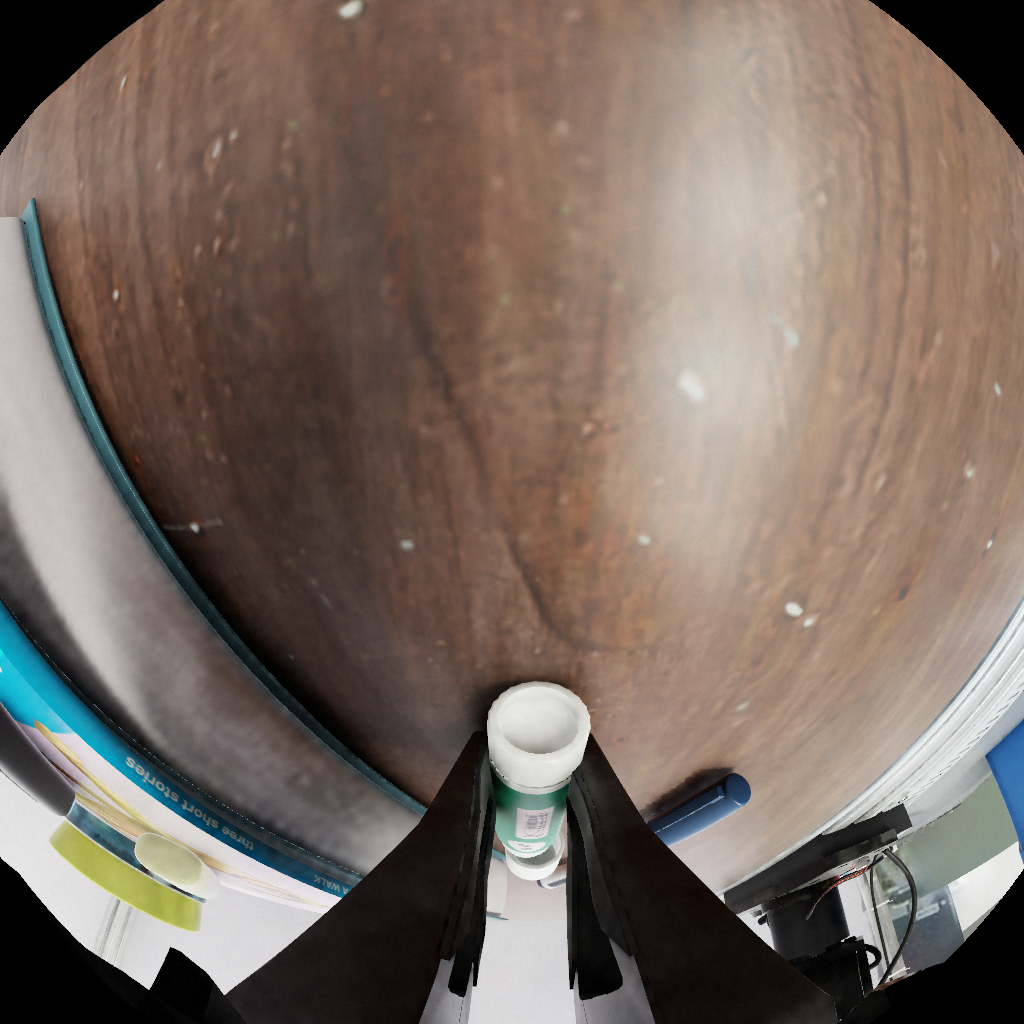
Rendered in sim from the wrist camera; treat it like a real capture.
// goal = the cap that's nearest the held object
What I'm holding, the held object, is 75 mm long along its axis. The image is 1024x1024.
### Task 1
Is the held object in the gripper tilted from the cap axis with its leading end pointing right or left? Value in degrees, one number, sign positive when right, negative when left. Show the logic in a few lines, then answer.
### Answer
Leading end at (526,837)
50 mm back along its center line: (533,776)
If it were straight, that would be at (531,776)
The difference has a component of 1.4 px right
At about 4.42 px/mm, that's 1.4 / 4.42 = 0.3 mm
Its tail end leans asin(0.3 / 50) = 0° that way
So: 0
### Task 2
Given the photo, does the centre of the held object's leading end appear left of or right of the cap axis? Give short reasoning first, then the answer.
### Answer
Leading end at (526,837), cap at (534,842)
Gap along the axis ≈ 4.4 mm
Pushed straight in, it lands at (525,841)
Its miss has a component of 9.2 px left
Scale that way ≈ 3.07 px/mm
Offset = 9.2 / 3.07 = 3.0 mm
So: Left
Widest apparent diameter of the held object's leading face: 47 px
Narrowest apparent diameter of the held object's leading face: 40 px
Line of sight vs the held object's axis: 17°
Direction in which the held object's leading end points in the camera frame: [-0.01, 0.87, 0.49]
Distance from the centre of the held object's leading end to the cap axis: 3.0 mm
